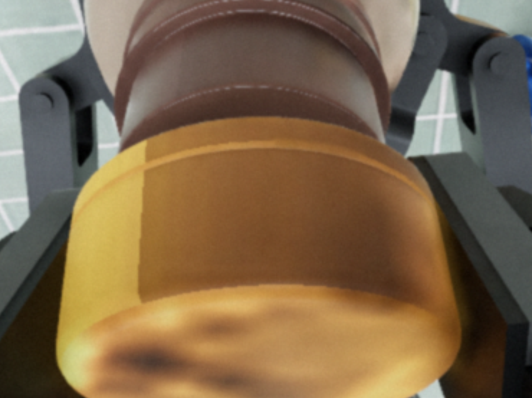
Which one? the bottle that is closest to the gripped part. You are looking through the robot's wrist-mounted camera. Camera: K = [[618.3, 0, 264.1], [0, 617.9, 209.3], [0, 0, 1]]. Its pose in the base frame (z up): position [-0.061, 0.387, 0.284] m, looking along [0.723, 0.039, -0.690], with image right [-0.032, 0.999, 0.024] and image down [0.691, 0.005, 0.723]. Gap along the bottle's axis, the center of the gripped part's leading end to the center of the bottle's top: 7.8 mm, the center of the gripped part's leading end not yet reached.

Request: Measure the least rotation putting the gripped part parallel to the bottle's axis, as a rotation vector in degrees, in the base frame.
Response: [2, -9, 0]
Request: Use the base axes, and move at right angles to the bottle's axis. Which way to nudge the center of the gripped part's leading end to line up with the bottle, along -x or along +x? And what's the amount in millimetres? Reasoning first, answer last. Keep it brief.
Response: Move right ≈ -0.2 mm, along [-0.03, 1.00, 0.00]
Move to the far side ≈ 2.2 mm, along [1.00, 0.03, 0.00]
x: -0.2 × -0.03 + 2.2 × 1.0 = 2.2 mm
Final answer: +x, 2.2 mm
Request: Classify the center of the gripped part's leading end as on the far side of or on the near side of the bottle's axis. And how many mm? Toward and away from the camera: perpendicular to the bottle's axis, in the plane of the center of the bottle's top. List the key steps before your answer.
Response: Leading end at (255, 236), bottle at (252, 200)
Gap along the axis ≈ 7.8 mm
Pushed straight on, it lands at (254, 187)
Its miss has a component of 12.8 px to the near side
Scale that way ≈ 5.76 px/mm
Offset = 12.8 / 5.76 = 2.2 mm
Final answer: Near side, 2.2 mm
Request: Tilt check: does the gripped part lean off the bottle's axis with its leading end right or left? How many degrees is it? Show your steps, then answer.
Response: Leading end at (255, 236)
10 mm back along its center line: (258, 318)
If it were straight, that would be at (256, 310)
The difference has a component of 2.2 px right
At about 9.74 px/mm, that's 2.2 / 9.74 = 0.2 mm
Its rear end leans asin(0.2 / 10) = 1° that way, so its leading end points left
Final answer: Left, 1°
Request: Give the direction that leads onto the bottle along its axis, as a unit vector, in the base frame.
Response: [0.00, 0.00, -1.00]
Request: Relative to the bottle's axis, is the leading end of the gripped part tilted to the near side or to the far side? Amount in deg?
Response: Near side, 9°
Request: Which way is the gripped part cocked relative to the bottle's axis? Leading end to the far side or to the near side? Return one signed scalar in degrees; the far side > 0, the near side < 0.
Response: -9
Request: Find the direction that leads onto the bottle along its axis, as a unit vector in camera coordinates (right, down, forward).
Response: [-0.02, -0.72, 0.69]
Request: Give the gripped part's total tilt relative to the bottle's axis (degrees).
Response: 9°
